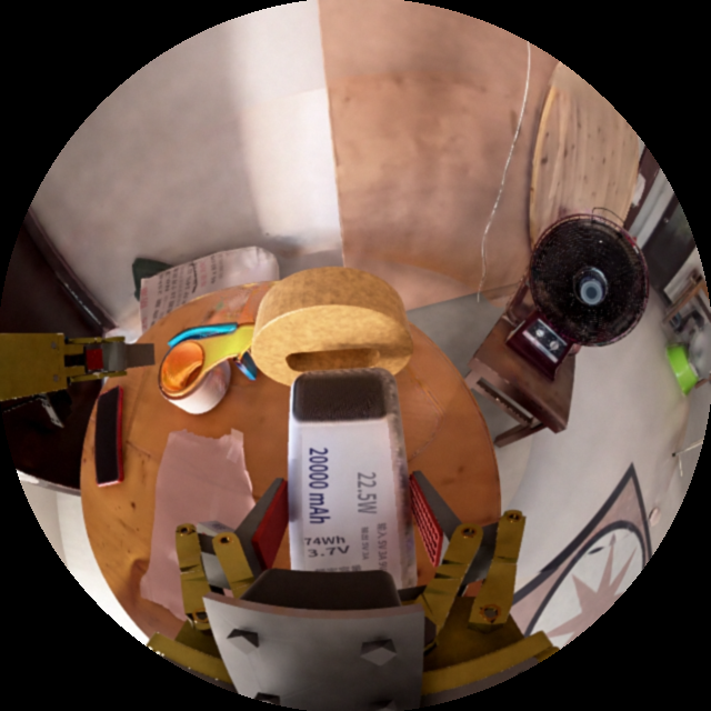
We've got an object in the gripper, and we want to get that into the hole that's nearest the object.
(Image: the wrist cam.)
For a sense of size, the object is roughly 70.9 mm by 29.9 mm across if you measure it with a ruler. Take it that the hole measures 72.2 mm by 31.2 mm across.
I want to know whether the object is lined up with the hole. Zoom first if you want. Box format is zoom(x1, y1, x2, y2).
zoom(140, 310, 520, 690)
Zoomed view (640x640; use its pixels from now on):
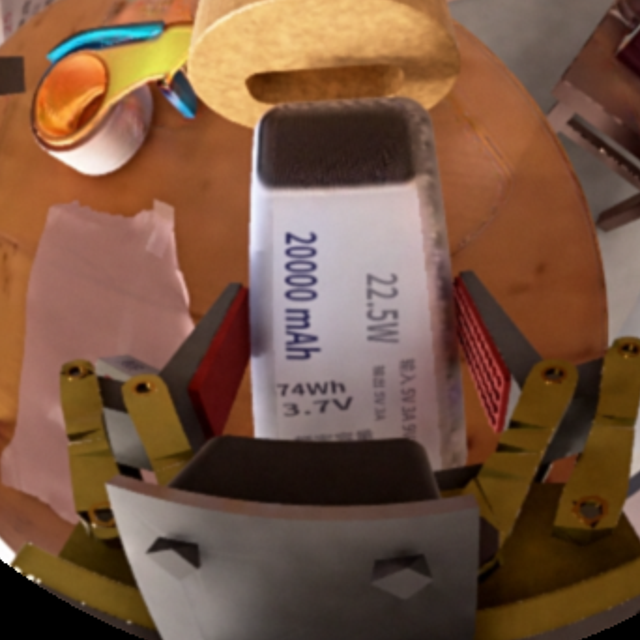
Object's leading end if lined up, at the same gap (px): (325, 120)
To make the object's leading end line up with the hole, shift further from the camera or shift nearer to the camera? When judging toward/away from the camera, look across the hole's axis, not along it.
Further
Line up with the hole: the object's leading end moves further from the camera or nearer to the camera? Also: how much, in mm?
Further, 11 mm
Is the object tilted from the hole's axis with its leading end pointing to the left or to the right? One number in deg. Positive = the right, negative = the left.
1
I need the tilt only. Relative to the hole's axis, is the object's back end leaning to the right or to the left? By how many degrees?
Left, 1 deg
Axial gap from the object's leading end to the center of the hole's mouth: 18 mm
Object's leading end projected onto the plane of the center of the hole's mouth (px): (340, 73)
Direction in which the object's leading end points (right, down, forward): [-0.06, -0.85, 0.52]
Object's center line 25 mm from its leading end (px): (345, 165)
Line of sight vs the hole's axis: 60 deg
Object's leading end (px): (342, 109)
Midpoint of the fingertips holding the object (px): (352, 301)
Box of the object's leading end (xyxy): [273, 92, 411, 123]
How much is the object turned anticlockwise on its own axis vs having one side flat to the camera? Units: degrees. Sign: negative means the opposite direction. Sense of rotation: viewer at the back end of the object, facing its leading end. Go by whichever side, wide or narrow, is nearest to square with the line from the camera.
2
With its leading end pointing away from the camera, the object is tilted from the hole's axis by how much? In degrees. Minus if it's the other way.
1
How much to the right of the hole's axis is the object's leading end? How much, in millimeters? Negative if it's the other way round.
8
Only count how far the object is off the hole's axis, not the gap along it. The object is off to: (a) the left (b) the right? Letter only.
b
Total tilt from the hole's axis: 1 deg
